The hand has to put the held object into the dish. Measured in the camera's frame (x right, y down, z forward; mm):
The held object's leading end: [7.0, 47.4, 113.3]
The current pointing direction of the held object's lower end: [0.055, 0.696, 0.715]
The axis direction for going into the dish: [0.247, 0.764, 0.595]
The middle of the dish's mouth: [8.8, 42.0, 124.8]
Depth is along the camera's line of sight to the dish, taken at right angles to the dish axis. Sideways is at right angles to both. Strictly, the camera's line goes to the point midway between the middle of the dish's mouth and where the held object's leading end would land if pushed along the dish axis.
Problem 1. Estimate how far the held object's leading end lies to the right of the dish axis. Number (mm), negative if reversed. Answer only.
-4.5
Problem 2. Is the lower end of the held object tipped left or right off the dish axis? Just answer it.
Left
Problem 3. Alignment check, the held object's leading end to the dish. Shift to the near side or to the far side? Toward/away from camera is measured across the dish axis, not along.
Far side
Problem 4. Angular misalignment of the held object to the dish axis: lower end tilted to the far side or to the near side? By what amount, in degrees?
11° to the far side
